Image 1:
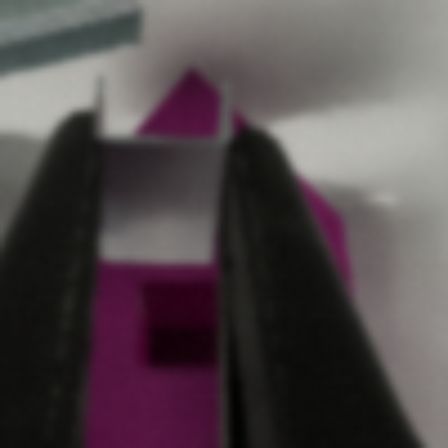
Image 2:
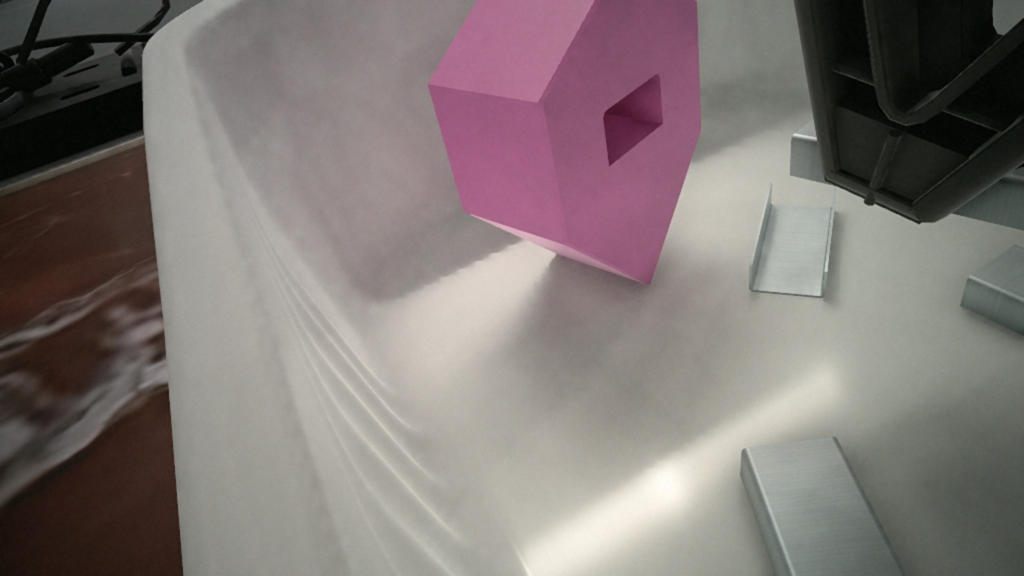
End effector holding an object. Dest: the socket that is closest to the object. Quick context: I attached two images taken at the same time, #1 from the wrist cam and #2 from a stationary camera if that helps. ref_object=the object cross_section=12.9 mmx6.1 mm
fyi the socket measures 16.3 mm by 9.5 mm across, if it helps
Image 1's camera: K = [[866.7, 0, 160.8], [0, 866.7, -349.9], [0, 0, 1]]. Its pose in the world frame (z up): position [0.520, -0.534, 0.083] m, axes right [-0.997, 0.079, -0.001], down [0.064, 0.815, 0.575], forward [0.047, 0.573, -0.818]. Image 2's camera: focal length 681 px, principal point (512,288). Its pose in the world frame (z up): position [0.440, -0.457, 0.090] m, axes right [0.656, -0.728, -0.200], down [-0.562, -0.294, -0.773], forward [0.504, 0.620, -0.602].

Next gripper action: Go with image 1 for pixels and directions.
Tilt the object's back end 5 deg left and 2 deg to the far side, pivoting on its leading end. Move the object 3.0 mm right. Then guide it straight in.

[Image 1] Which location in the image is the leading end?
(158,232)

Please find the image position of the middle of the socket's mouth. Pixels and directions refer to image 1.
(198,321)

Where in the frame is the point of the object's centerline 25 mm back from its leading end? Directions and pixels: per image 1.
(162,127)

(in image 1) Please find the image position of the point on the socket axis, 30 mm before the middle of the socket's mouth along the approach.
(183,224)

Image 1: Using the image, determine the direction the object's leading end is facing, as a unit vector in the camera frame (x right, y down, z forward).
[-0.02, 0.81, 0.59]

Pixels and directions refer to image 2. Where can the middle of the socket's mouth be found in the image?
(634,118)

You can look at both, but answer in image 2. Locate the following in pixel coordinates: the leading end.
(815,136)

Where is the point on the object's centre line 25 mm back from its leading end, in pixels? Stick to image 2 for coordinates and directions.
(1018,174)

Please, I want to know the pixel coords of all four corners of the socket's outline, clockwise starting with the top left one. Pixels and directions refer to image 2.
(602,113), (659,71), (663,123), (609,166)

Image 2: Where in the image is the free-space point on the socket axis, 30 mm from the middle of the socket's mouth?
(815,148)

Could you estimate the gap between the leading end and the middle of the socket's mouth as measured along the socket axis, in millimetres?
28.7 mm

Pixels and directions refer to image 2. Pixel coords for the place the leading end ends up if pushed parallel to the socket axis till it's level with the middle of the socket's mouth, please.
(644,109)

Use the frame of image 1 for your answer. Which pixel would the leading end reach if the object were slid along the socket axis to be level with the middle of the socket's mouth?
(175,323)

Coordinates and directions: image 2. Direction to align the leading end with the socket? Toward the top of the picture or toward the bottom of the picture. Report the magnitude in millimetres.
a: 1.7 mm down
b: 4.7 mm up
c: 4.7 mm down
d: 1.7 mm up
a

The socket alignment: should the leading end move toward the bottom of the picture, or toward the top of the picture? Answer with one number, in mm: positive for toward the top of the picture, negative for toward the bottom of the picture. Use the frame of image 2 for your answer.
-1.7
